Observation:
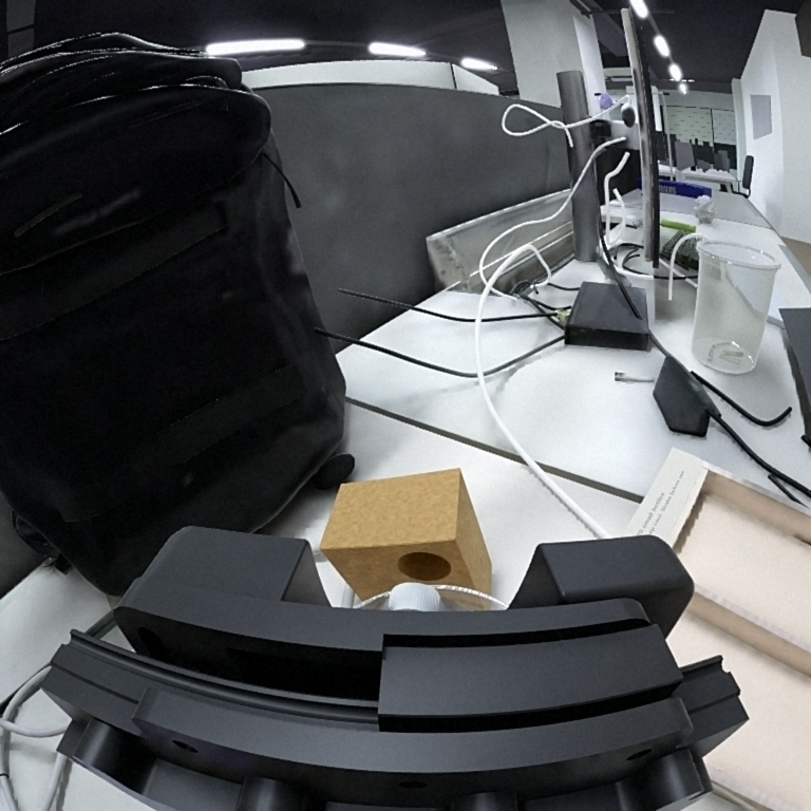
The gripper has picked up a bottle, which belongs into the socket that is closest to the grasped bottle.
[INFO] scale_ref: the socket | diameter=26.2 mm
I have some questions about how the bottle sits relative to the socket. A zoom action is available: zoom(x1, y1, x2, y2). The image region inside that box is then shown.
zoom(360, 480, 500, 620)
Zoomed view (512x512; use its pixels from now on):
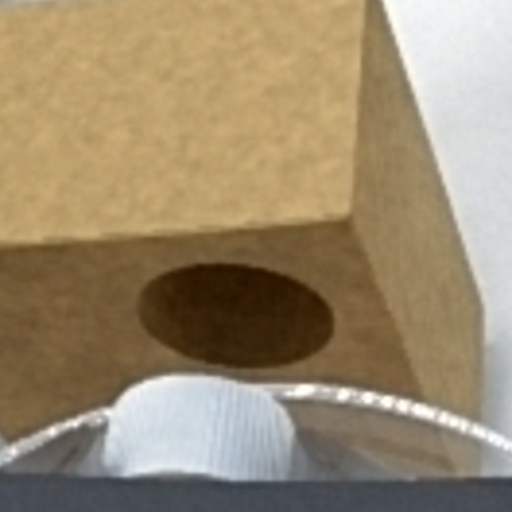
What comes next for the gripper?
Tilt the bottle's tail end 6° away from the camera, pivoting on its leading end. Shift the bottle 2.1 mm right and 13.4 mm away from the camera. Then slide it straight in.
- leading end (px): (202, 423)
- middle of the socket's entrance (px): (235, 318)
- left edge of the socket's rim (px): (136, 305)
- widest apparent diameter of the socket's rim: 199 px
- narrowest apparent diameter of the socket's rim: 103 px
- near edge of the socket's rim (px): (243, 264)
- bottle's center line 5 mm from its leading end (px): (198, 459)
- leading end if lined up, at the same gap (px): (213, 474)
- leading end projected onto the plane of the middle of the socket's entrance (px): (227, 261)
